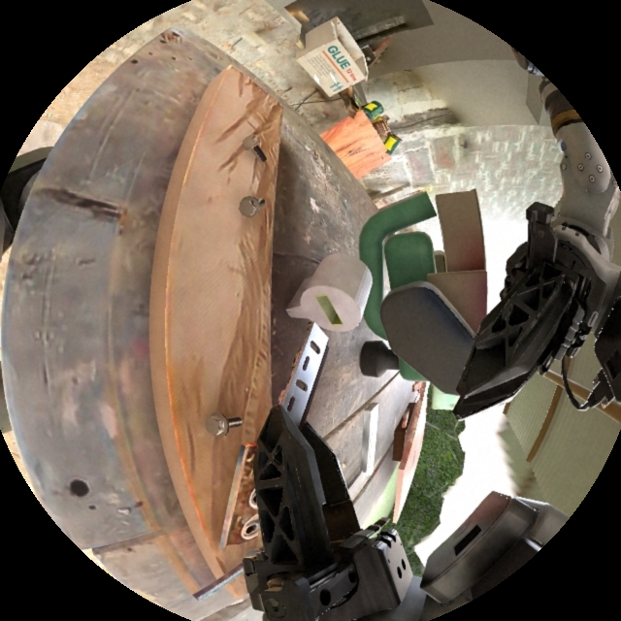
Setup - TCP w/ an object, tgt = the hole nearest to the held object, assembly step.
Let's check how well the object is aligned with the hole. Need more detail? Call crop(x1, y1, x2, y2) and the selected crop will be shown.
crop(200, 230, 410, 440)
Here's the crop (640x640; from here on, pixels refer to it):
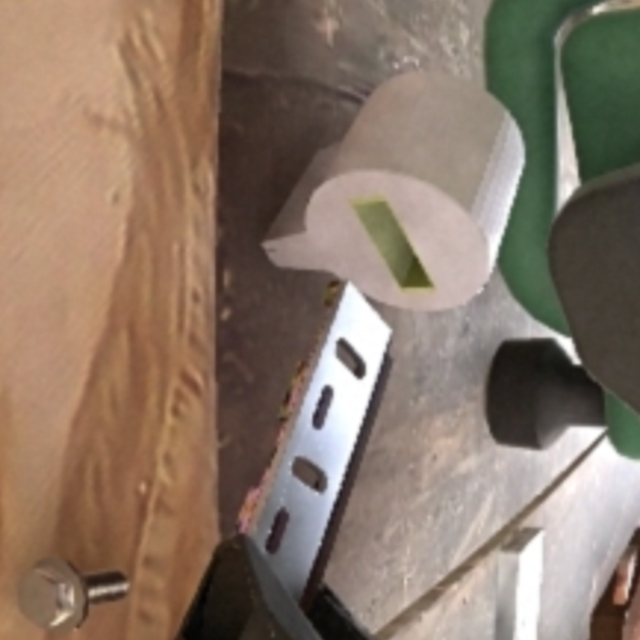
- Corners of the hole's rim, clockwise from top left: (352, 204), (387, 200), (433, 286), (400, 288)
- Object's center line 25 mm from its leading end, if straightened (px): (321, 410)
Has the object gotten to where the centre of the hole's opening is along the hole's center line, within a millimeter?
No
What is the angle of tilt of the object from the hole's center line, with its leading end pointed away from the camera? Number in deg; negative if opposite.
-5
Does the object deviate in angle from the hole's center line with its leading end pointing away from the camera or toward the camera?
Toward
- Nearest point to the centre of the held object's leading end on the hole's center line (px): (364, 312)
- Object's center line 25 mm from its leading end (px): (329, 417)
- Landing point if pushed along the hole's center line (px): (396, 246)
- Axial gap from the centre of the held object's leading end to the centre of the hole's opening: 19.6 mm
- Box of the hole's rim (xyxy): [352, 200, 433, 288]
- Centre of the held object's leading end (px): (366, 312)
